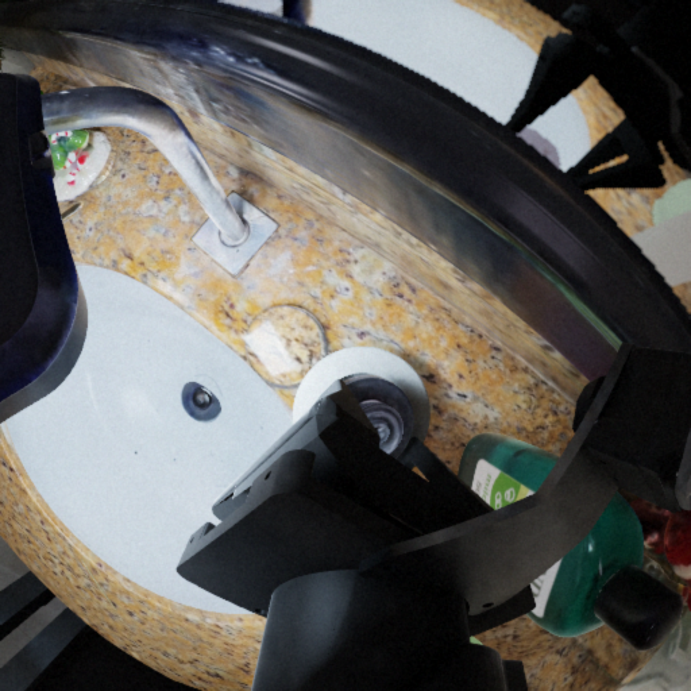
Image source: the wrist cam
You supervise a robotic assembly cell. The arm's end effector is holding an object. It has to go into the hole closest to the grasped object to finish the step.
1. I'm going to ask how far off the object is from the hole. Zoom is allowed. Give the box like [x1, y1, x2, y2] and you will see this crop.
[290, 350, 450, 510]
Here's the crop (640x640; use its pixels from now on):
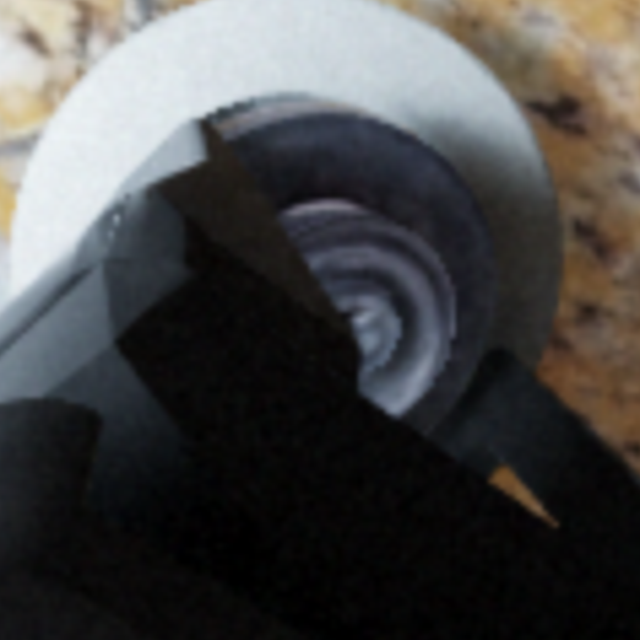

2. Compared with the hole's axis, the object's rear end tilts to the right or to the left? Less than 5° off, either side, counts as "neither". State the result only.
Right

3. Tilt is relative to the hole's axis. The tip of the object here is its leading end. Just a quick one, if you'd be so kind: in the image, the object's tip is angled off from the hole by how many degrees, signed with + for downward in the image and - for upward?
-4.1°
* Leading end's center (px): [304, 292]
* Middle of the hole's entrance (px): [291, 266]
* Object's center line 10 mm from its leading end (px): [330, 312]
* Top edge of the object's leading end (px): [309, 100]
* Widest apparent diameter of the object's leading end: 387 px
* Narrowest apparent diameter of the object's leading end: 354 px
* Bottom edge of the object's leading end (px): [298, 472]
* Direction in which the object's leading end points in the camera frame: [-0.26, -0.03, 0.97]
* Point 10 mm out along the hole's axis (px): [297, 277]

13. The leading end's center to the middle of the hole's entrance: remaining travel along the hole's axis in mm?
Unclear when looking along the axis: probably 10 to 31 mm. A side view would help.
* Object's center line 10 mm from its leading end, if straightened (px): [312, 307]
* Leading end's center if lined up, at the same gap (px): [306, 294]
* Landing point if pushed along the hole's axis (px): [289, 264]
